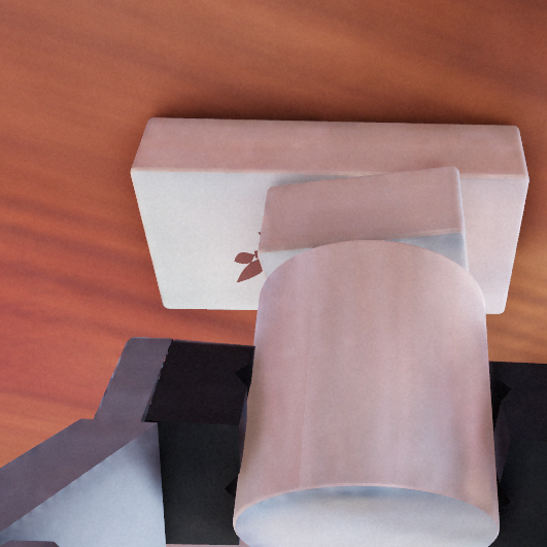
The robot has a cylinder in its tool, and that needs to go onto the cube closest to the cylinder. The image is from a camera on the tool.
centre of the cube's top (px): [374, 314]
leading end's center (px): [372, 308]
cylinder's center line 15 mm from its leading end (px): [369, 413]
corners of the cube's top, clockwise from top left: [253, 251], [466, 229], [478, 368], [299, 384]
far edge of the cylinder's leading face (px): [371, 364]
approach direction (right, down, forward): [0.00, -0.73, 0.69]
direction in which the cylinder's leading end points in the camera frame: [0.01, -0.84, 0.55]
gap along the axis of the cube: 12.2 mm
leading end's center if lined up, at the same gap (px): [373, 376]
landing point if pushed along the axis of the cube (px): [372, 245]
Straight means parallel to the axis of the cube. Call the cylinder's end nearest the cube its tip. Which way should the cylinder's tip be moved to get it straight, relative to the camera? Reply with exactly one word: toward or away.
away
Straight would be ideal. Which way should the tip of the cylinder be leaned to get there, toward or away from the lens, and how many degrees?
Away from the lens, 10.3°
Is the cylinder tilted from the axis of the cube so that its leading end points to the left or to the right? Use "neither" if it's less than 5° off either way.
neither
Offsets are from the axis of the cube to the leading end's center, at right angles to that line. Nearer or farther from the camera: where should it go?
farther
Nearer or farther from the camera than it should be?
nearer
